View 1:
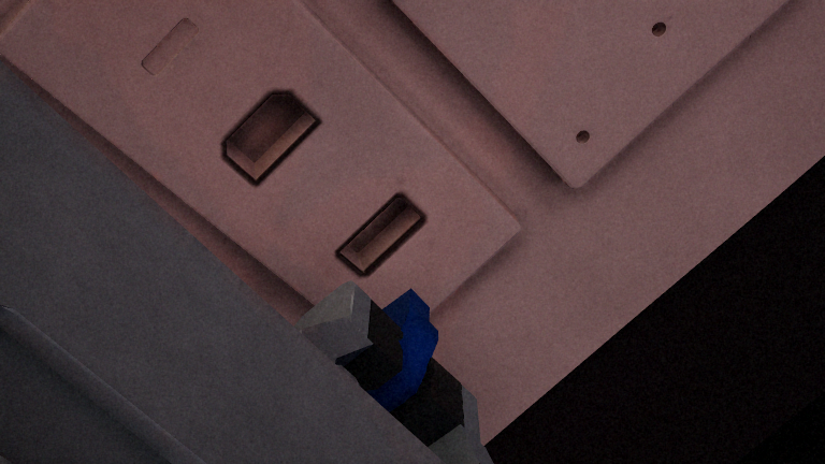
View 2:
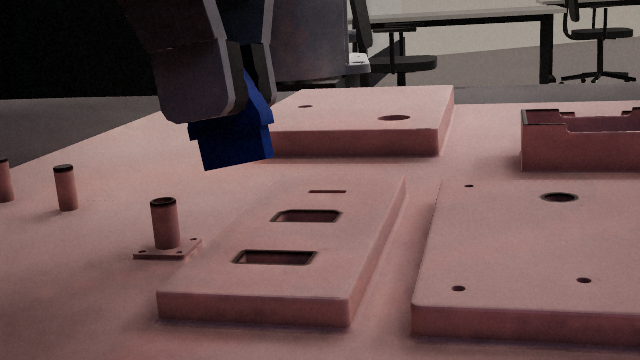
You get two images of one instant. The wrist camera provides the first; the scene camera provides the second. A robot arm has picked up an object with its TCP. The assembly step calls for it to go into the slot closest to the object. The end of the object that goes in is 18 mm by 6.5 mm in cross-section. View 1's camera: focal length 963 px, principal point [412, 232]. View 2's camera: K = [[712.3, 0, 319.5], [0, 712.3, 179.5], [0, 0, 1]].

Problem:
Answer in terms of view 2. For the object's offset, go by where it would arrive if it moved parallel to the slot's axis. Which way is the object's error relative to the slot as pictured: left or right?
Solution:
Left

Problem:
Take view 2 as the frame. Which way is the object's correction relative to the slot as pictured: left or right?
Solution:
Right

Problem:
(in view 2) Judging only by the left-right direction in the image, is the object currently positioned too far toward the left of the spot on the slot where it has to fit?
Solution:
Yes

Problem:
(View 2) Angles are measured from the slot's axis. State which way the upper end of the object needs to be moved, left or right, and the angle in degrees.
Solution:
Right, 7 degrees

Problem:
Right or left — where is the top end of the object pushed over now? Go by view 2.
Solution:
It is pushed over to the left.

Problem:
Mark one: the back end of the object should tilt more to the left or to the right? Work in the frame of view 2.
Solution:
right

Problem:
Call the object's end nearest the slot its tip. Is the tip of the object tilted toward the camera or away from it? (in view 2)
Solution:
toward

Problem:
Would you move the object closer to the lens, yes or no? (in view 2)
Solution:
No
